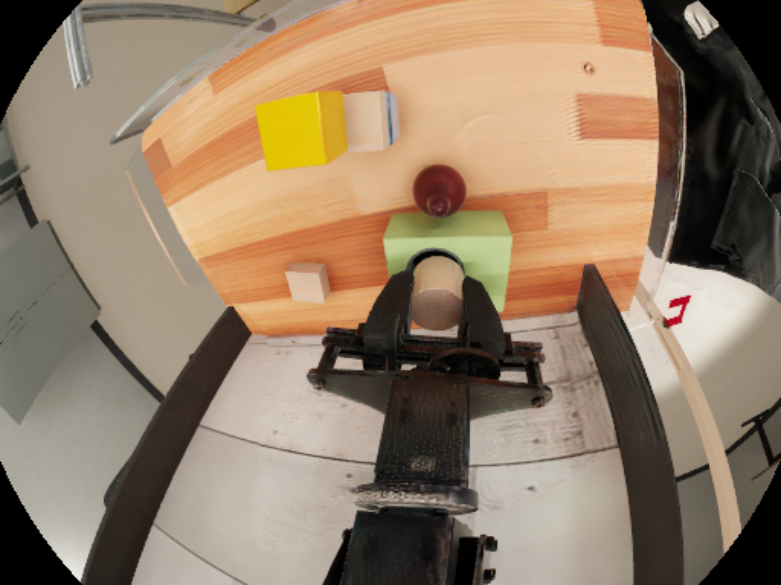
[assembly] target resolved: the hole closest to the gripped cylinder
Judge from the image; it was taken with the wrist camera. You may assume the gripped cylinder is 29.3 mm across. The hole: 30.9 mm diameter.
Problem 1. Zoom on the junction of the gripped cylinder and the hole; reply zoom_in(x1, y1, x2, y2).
zoom_in(370, 210, 530, 370)
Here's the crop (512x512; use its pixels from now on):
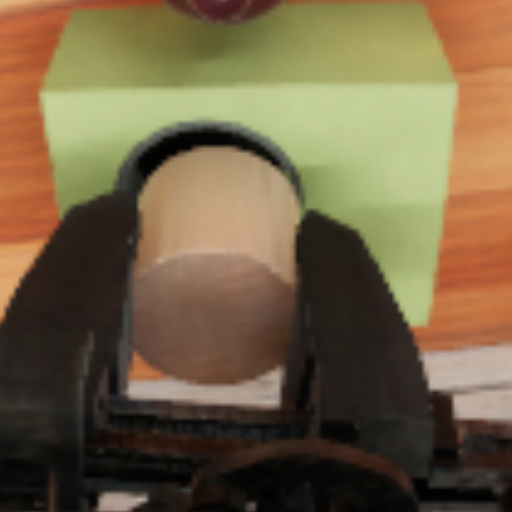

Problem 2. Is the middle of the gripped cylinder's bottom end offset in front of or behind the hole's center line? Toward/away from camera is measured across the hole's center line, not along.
Behind
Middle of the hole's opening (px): x=208, y=201
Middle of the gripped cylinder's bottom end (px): x=218, y=213
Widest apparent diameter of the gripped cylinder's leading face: 161 px
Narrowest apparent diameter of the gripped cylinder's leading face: 130 px
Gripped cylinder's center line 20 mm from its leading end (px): x=214, y=283
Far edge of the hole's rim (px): x=204, y=267
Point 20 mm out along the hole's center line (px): x=203, y=270
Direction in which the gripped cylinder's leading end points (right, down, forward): [0.16, -0.62, 0.77]
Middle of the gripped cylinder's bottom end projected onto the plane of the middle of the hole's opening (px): x=218, y=211
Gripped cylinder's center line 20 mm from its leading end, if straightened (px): x=214, y=283
